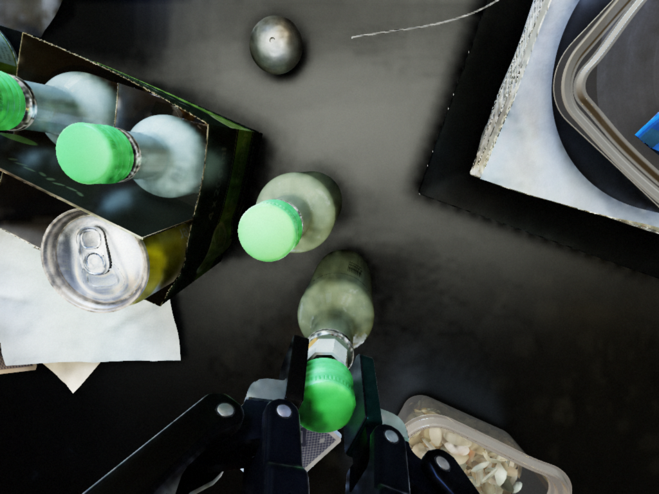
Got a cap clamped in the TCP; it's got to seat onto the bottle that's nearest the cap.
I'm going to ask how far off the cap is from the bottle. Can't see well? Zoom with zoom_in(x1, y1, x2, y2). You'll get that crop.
zoom_in(260, 330, 360, 430)
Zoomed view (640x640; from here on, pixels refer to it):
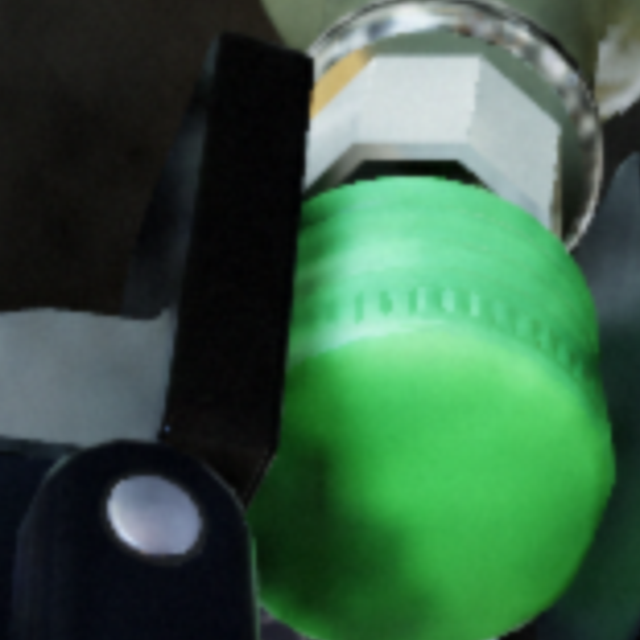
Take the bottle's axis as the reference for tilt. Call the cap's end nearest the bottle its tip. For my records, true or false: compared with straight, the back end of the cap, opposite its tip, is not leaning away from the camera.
False
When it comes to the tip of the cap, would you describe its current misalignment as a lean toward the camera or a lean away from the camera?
Toward
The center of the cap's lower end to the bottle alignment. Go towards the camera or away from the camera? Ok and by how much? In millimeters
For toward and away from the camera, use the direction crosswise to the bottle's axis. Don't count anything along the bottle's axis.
0 mm
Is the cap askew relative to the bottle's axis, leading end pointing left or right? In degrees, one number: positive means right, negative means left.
-9
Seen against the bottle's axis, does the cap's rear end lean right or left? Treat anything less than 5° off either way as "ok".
Right
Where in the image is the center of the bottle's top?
[415, 266]
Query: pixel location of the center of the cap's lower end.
[402, 328]
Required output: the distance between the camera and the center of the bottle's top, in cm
18.6 cm
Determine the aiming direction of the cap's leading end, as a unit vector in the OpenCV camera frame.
[-0.05, -0.30, 0.95]
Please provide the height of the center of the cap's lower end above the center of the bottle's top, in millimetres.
8
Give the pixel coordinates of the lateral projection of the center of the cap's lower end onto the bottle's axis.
[403, 329]
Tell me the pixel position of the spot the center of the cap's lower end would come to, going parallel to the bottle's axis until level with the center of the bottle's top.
[414, 265]
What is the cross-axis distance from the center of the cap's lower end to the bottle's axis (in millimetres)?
0
